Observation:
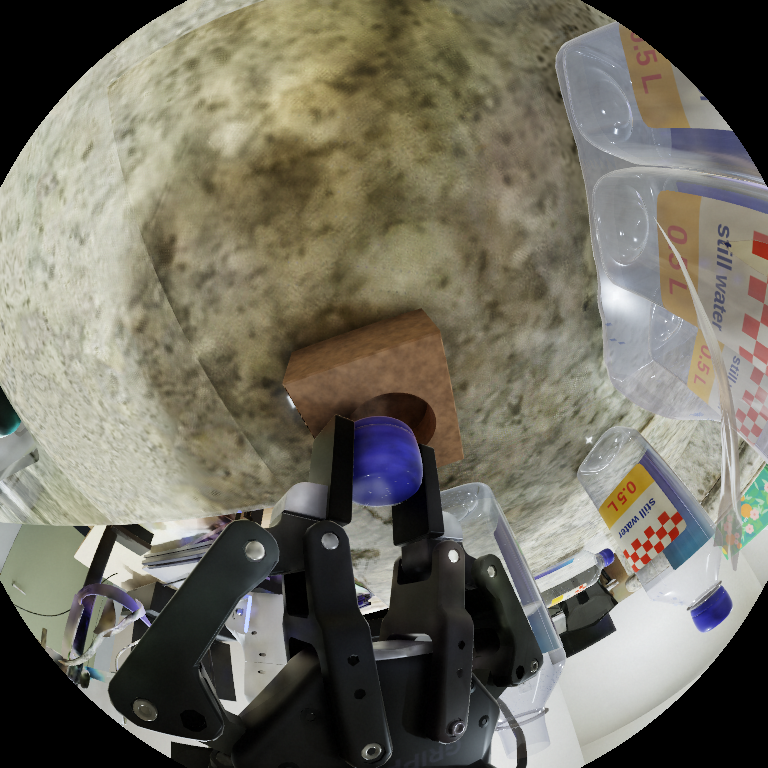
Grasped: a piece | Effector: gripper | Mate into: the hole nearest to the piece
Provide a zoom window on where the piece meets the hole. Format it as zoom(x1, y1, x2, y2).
zoom(270, 360, 470, 560)
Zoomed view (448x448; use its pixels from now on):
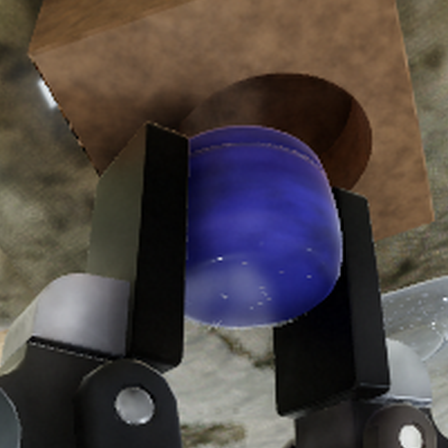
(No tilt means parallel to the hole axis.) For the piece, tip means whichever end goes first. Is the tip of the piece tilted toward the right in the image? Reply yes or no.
yes
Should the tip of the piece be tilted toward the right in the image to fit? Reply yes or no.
no
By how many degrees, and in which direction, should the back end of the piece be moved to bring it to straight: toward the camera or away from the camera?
8°, toward the camera
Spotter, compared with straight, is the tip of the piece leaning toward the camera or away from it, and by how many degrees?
Toward the camera, 8°
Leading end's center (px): [238, 178]
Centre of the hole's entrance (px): [273, 157]
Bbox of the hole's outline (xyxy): [171, 72, 371, 227]
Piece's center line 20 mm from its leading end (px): [246, 278]
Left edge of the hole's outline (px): [172, 177]
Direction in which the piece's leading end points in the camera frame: [-0.08, -0.65, 0.76]
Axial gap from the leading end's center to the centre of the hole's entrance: 4.3 mm
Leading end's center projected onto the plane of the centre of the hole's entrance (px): [235, 162]
